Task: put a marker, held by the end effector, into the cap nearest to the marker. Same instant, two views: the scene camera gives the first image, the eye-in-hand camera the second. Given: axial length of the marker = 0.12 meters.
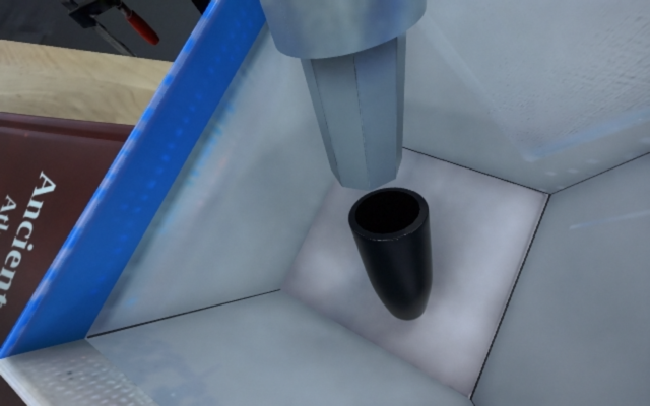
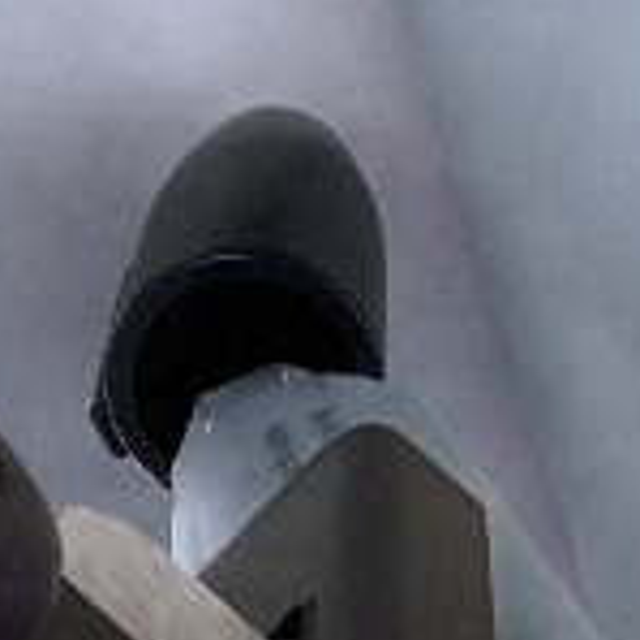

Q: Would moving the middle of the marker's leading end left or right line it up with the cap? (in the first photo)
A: right
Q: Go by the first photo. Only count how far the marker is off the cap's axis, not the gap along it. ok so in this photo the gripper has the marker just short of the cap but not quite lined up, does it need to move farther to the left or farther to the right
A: farther to the right
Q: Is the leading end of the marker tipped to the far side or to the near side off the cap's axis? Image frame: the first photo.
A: far side
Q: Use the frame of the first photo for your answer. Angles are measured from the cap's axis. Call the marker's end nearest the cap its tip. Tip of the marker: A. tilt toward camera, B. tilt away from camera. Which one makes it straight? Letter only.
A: A
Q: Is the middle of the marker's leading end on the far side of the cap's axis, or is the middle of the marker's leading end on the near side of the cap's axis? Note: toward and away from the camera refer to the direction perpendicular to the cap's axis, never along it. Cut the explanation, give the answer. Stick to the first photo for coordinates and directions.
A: near side
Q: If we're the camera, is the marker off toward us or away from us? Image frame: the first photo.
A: toward us
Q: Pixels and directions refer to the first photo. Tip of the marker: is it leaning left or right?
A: Left.
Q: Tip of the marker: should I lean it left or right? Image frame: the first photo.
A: Right.
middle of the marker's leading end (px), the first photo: x=365, y=164
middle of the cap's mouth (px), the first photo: x=386, y=210
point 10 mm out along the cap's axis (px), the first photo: x=380, y=181
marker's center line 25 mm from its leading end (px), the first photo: x=351, y=50
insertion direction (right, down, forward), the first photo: [0.30, 0.76, 0.58]
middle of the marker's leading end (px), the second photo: x=280, y=471
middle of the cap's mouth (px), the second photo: x=244, y=385
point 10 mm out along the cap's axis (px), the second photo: x=237, y=435
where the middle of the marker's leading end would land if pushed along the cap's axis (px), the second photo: x=291, y=379
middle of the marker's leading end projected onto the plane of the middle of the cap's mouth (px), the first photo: x=379, y=219
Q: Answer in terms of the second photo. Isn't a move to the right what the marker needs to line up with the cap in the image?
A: No
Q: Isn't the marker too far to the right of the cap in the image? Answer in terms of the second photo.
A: Yes
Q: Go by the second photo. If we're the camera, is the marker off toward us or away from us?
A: toward us
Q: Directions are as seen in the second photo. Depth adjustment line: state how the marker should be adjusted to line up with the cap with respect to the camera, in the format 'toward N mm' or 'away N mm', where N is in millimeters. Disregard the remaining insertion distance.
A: away 1.0 mm
